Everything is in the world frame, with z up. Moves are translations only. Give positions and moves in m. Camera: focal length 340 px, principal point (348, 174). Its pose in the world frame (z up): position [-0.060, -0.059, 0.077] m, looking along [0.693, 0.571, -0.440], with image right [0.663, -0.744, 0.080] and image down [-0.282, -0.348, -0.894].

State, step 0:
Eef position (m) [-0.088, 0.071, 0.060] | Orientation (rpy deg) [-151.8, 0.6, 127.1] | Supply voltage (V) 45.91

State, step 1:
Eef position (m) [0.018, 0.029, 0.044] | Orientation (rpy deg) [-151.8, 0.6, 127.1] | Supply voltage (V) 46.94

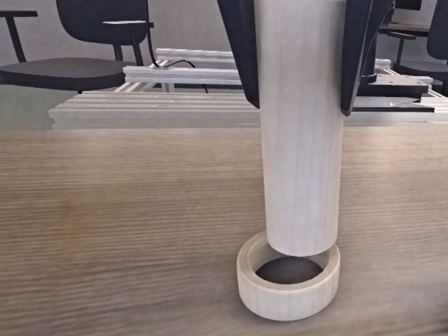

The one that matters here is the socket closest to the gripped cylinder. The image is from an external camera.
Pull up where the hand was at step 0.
[-0.088, 0.071, 0.060]

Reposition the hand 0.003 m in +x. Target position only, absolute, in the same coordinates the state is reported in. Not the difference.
[0.021, 0.029, 0.044]

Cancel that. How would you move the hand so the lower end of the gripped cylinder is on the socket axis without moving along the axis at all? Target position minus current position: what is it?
[-0.009, -0.003, 0.000]
